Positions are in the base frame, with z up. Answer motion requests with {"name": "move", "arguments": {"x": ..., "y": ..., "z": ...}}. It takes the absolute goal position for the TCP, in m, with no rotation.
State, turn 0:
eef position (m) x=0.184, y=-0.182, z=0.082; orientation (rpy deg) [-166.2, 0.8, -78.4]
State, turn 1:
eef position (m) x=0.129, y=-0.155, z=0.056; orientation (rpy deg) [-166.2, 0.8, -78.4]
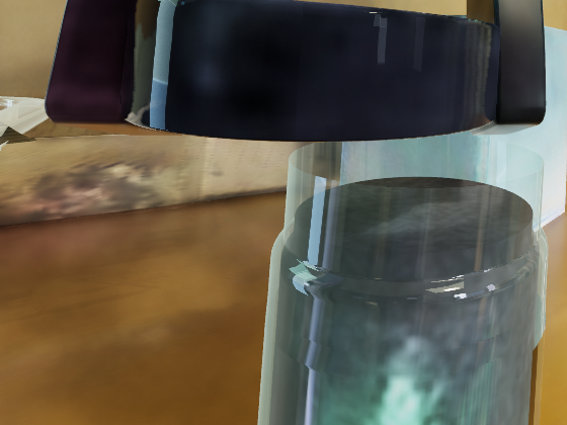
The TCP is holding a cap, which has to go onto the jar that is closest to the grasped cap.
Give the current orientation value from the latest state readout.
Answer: [-166.2, 0.8, -78.4]

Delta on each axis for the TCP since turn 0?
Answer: x=-0.055, y=0.027, z=-0.026

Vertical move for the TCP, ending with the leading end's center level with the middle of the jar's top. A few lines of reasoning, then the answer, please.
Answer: Now at x=0.129, y=-0.155, z=0.056
Move by x=0.000, y=0.000, z=-0.016
x: 0.129 + 0.000 = 0.129
y: -0.155 + 0.000 = -0.155
z: 0.056 - 0.016 = 0.040
So: {"name": "move", "arguments": {"x": 0.129, "y": -0.155, "z": 0.040}}
